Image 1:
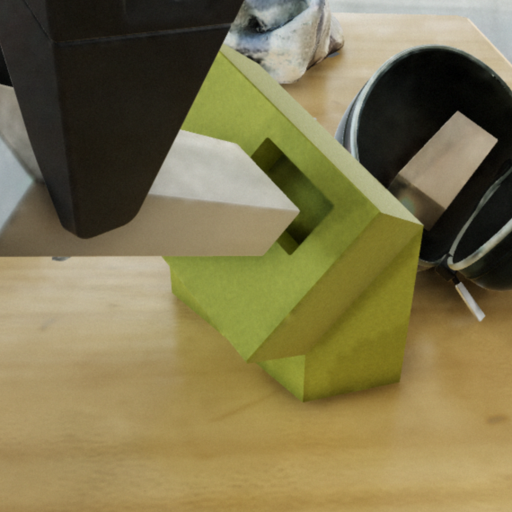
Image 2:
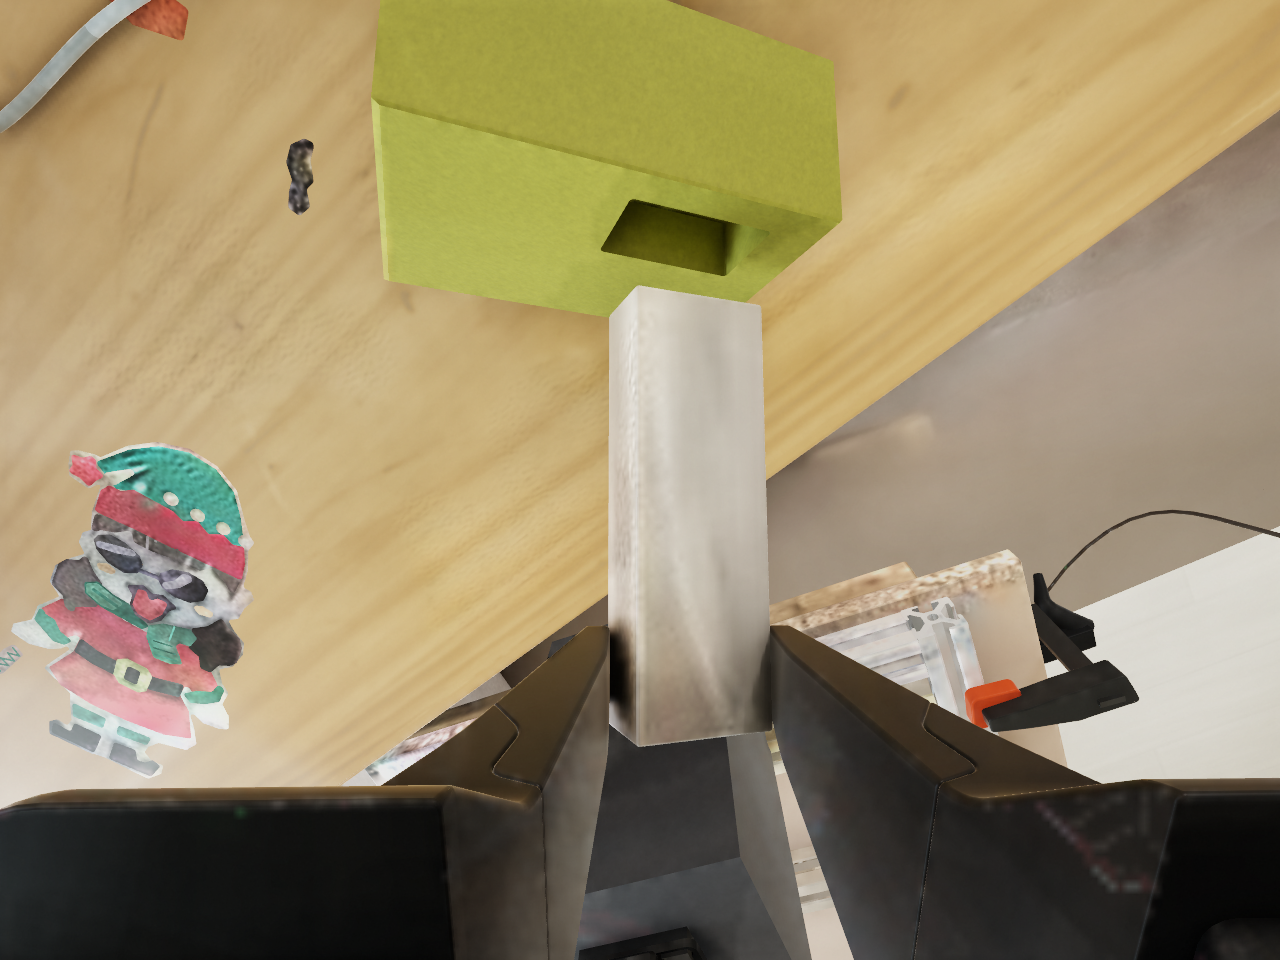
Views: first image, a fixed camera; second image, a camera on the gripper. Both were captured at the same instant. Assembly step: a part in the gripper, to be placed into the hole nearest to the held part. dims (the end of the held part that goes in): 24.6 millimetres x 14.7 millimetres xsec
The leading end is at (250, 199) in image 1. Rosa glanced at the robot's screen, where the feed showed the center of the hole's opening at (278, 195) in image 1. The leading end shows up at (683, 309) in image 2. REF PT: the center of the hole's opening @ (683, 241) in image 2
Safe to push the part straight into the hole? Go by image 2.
No. Swing the part's back end 3.4 degrees to the near side, pivoting on its leading end. Move the part 2.6 mm to the near side. Then slide it straight in.
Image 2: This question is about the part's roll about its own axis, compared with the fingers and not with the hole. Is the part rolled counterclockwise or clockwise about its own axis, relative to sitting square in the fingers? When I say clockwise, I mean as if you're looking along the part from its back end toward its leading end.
Clockwise
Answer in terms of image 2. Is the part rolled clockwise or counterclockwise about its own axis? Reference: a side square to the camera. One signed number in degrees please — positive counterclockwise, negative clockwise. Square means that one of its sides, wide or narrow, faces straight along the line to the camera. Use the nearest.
-25.1
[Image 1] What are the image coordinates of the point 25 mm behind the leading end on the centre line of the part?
(184, 190)
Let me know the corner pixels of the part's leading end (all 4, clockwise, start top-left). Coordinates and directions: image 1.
(236, 142), (301, 211), (263, 257), (202, 188)
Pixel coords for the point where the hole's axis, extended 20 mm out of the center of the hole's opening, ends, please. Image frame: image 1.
(235, 183)
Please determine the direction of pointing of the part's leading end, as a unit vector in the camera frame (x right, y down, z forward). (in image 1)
[0.45, 0.02, 0.89]
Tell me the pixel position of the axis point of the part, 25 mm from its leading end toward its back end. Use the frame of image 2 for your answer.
(685, 442)
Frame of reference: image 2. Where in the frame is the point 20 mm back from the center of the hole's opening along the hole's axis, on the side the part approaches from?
(683, 344)
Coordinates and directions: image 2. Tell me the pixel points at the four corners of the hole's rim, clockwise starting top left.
(629, 197), (771, 232), (725, 276), (599, 250)
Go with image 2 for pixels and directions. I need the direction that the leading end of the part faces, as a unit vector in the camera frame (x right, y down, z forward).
[0.00, -0.99, 0.12]
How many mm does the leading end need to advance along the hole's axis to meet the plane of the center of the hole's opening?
12.2 mm
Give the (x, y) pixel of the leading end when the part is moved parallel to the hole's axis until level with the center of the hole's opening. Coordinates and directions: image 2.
(683, 249)
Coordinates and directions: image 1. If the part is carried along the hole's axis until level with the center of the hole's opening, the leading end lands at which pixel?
(275, 205)
